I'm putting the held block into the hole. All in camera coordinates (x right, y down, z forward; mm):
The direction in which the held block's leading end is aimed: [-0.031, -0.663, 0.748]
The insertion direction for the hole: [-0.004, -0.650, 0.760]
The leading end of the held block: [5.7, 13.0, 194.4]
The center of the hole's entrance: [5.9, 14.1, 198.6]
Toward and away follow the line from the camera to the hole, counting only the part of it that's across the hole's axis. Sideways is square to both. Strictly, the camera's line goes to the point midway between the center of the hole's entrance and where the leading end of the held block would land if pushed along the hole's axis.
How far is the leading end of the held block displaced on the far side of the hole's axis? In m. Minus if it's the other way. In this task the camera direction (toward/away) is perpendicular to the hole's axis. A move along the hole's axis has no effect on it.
-0.004
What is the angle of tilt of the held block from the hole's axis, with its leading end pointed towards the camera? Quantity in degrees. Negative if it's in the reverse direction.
1.1
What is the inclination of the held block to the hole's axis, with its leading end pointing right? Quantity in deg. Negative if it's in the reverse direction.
-1.5
